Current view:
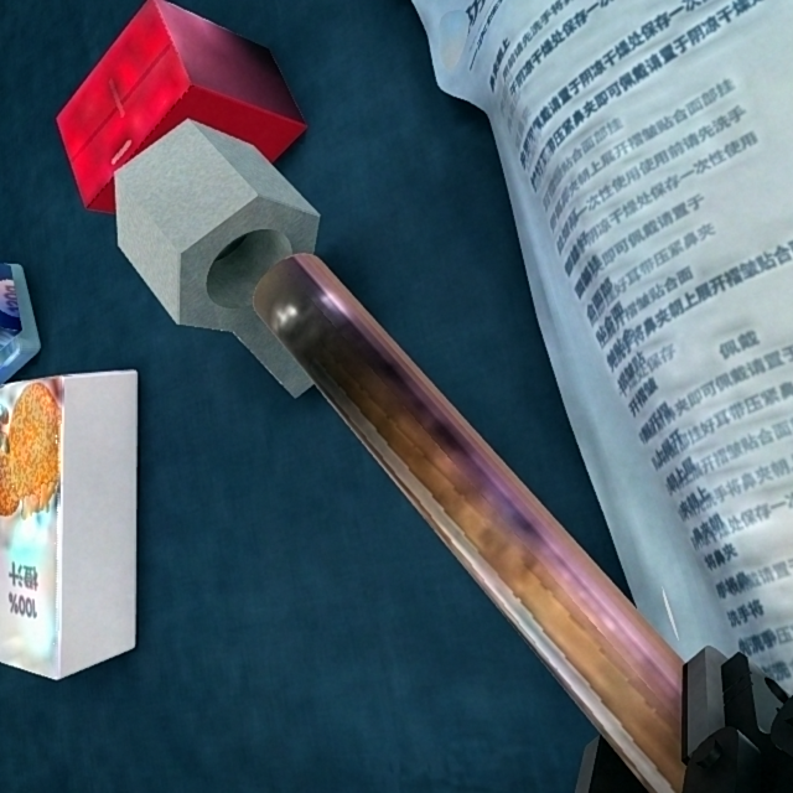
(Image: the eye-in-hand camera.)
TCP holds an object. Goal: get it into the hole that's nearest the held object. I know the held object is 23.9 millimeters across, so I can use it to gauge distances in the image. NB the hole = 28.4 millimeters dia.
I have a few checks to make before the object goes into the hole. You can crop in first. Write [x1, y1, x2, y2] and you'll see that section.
[200, 180, 550, 530]
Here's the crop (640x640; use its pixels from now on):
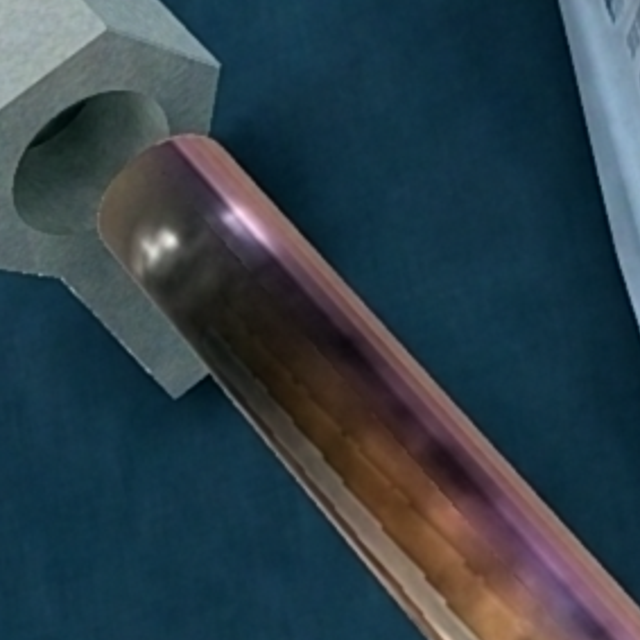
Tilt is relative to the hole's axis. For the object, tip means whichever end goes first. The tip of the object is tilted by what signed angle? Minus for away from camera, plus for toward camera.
+3°
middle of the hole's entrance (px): (92, 165)
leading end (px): (158, 190)
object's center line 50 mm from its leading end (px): (348, 410)
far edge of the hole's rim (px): (129, 206)
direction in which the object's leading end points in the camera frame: [-0.60, -0.69, 0.40]
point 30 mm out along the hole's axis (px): (194, 284)
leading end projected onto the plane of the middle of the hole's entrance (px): (122, 149)
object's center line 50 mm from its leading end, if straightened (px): (344, 404)
